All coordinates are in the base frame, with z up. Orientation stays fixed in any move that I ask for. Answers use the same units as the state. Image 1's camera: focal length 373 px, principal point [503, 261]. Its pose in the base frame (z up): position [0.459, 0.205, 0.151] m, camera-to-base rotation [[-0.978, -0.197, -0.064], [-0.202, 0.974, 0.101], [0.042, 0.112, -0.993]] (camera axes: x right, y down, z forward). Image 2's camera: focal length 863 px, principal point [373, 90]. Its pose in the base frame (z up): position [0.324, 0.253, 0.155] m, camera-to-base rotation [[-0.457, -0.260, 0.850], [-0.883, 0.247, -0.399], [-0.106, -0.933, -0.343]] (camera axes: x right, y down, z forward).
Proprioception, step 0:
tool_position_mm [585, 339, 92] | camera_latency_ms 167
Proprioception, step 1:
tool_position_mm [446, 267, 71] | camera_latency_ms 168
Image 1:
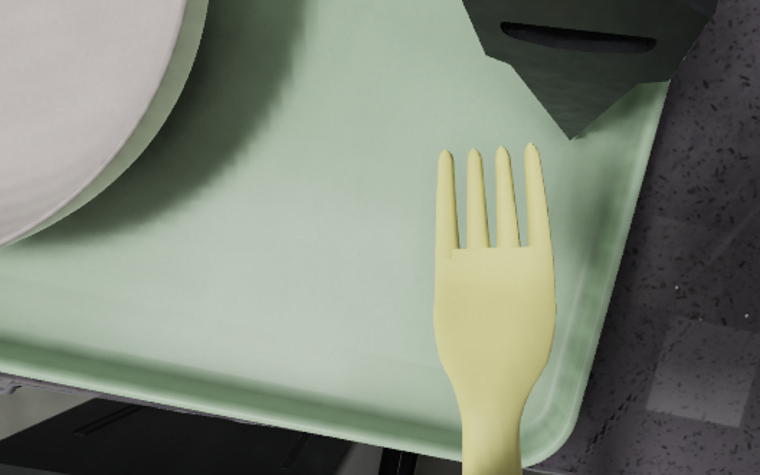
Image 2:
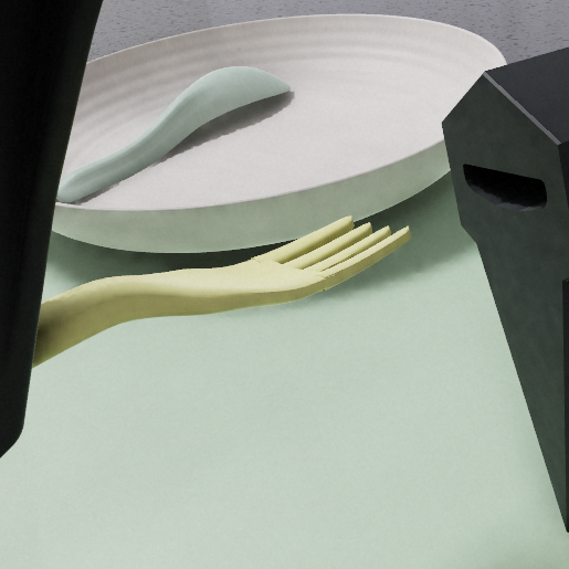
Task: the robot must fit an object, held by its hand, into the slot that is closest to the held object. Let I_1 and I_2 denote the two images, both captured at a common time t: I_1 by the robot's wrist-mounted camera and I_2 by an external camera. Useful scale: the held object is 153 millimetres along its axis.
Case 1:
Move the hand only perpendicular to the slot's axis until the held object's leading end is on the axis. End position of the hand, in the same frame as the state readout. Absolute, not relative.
[434, 267, 78]
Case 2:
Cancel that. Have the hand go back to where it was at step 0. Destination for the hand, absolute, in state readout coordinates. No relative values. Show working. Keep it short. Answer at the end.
Now at [446, 267, 71]
Move by [139, 72, 21]
x: 446 + 139 = 585
y: 267 + 72 = 339
z: 71 + 21 = 92
So: [585, 339, 92]
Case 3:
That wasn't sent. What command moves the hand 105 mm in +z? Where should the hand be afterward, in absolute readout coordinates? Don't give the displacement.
[446, 267, 176]
